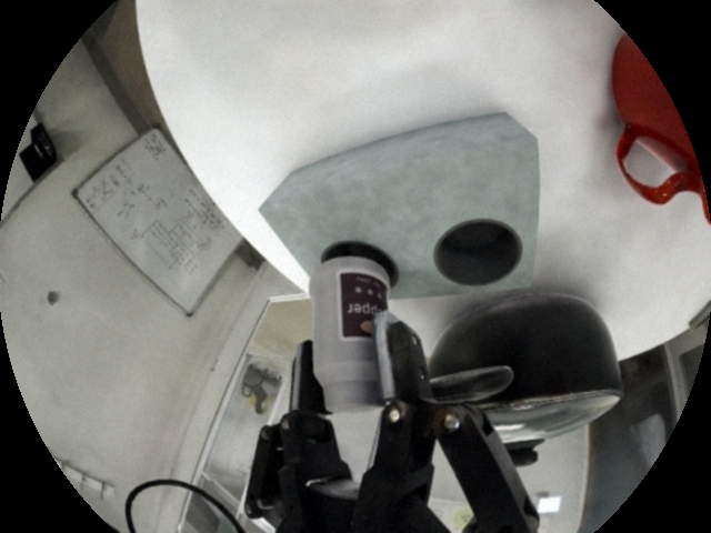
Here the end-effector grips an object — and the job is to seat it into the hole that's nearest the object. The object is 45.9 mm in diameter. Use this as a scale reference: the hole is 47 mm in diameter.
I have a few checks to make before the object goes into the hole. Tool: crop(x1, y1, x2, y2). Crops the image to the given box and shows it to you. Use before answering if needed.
crop(170, 180, 480, 490)
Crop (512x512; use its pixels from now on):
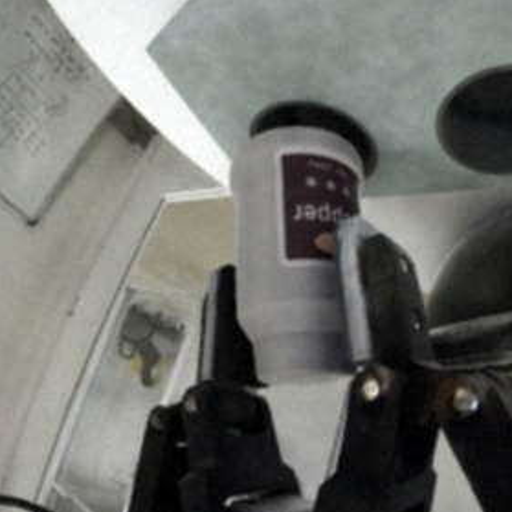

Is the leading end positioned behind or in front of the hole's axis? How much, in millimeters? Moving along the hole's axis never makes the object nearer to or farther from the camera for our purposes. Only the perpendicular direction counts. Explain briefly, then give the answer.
Leading end at (296, 170), hole at (312, 150)
Gap along the axis ≈ 15.9 mm
Pushed straight in, it lands at (306, 136)
Its miss has a component of 11.3 px toward the viewer
Scale that way ≈ 1.69 px/mm
Offset = 11.3 / 1.69 = 6.7 mm
So: 6.7 mm in front

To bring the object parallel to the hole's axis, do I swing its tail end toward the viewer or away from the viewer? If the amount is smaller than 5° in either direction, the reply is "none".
none

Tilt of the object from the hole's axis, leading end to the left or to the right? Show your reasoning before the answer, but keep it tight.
Leading end at (296, 170)
50 mm back along its center line: (300, 311)
If it were straight, that would be at (251, 306)
The difference has a component of 48.1 px to the right
At about 3.55 px/mm, that's 48.1 / 3.55 = 13.5 mm
Its tail end leans asin(13.5 / 50) = 16° that way, so its leading end points to the left
So: Left
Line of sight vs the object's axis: 53°
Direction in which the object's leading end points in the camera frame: [-0.04, -0.75, 0.66]
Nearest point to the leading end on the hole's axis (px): (302, 183)
